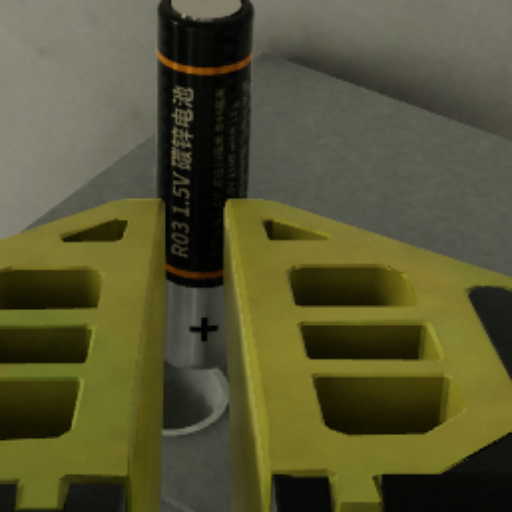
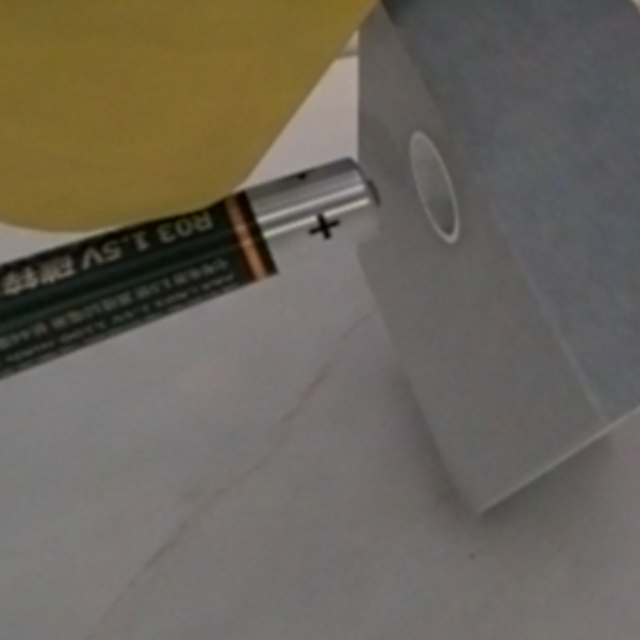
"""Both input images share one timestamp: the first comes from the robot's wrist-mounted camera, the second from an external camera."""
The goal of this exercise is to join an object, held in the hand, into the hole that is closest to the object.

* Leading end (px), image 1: (197, 352)
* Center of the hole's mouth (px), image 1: (168, 391)
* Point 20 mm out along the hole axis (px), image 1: (168, 252)
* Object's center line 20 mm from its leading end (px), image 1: (201, 204)
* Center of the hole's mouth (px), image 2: (433, 187)
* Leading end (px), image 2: (376, 192)
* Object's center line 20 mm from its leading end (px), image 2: (182, 259)
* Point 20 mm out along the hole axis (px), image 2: (247, 244)
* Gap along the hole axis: 5.8 mm
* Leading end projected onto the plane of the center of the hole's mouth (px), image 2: (423, 178)
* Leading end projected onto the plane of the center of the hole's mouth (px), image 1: (196, 391)
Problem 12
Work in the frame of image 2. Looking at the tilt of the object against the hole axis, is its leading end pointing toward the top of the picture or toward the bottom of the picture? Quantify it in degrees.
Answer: 3° up
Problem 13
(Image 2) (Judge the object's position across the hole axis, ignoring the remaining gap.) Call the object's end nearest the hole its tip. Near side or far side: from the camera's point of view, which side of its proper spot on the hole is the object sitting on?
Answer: Far side
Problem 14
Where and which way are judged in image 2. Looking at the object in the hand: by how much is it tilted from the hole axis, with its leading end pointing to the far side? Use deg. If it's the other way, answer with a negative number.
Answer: -2
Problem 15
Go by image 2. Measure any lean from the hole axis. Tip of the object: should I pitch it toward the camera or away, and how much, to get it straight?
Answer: Away, 2°
